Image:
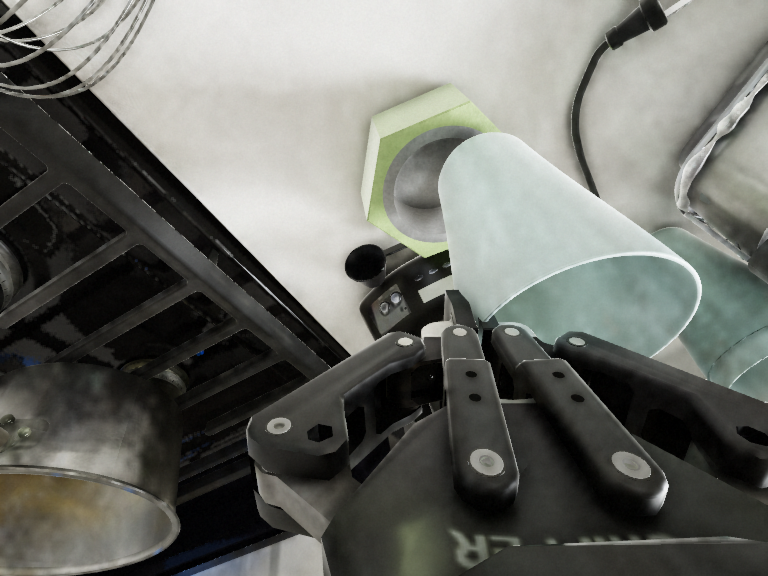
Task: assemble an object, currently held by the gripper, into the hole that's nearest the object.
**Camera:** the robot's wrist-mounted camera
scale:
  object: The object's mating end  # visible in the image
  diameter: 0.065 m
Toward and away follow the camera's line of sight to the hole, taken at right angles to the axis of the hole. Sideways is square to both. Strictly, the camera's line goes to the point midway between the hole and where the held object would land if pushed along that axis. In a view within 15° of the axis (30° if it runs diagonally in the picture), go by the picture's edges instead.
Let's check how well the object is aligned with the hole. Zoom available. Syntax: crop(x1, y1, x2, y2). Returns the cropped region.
crop(340, 0, 690, 350)
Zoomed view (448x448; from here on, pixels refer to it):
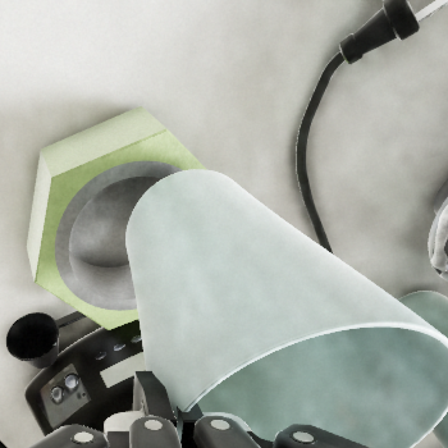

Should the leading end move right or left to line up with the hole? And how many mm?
24.2 mm left

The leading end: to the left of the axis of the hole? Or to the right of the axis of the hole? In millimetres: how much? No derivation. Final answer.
24.2 mm right

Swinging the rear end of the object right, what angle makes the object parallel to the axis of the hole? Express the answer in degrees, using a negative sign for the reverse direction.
+4

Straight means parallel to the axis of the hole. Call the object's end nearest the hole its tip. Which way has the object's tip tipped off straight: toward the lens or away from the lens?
Toward the lens, by 3°.

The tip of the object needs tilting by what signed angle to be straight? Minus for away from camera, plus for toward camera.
-3°
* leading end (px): (183, 225)
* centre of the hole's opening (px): (133, 243)
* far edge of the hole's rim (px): (165, 286)
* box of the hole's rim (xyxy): [68, 176, 198, 299]
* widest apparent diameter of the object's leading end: 124 px
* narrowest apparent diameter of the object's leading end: 96 px
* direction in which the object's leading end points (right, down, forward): [-0.11, -0.70, 0.70]
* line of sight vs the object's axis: 35 degrees
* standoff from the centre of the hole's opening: 11.1 mm
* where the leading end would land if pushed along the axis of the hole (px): (175, 215)
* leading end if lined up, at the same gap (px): (139, 253)
